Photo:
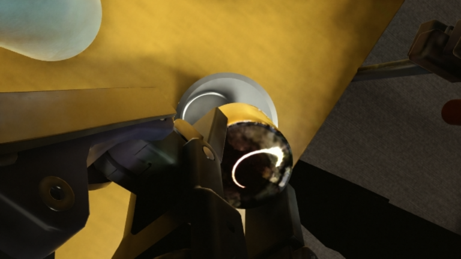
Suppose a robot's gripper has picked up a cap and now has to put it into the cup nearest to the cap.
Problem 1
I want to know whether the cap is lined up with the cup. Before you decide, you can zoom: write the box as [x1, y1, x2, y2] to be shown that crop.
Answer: [110, 39, 330, 259]
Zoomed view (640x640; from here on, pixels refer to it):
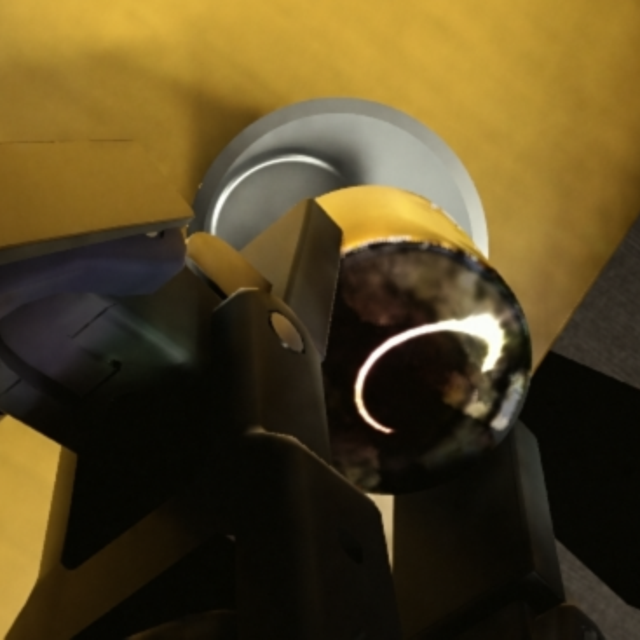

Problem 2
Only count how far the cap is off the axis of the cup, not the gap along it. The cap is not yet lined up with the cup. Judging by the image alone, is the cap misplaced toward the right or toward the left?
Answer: Toward the left

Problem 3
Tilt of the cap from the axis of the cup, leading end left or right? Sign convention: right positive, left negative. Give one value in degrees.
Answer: 2

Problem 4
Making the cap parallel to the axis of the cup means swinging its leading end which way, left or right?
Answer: left

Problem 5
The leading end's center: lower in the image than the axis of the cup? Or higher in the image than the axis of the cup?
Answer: lower

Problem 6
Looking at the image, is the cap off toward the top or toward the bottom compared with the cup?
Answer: It's off toward the bottom of the image.

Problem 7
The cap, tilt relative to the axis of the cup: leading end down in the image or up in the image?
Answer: up
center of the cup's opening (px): (339, 251)
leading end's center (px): (366, 299)
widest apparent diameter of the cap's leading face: 236 px
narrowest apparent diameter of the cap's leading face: 218 px
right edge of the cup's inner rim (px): (472, 250)
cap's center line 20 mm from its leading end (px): (386, 348)
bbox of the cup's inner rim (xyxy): [202, 114, 470, 385]
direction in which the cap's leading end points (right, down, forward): [-0.12, -0.32, 0.94]
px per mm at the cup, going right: 5.2

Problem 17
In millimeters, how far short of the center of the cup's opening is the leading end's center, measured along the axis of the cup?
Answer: Unclear from nearly end-on: probably 29 to 51 mm. A side view would settle it.
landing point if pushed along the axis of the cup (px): (334, 282)
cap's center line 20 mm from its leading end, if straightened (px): (392, 311)
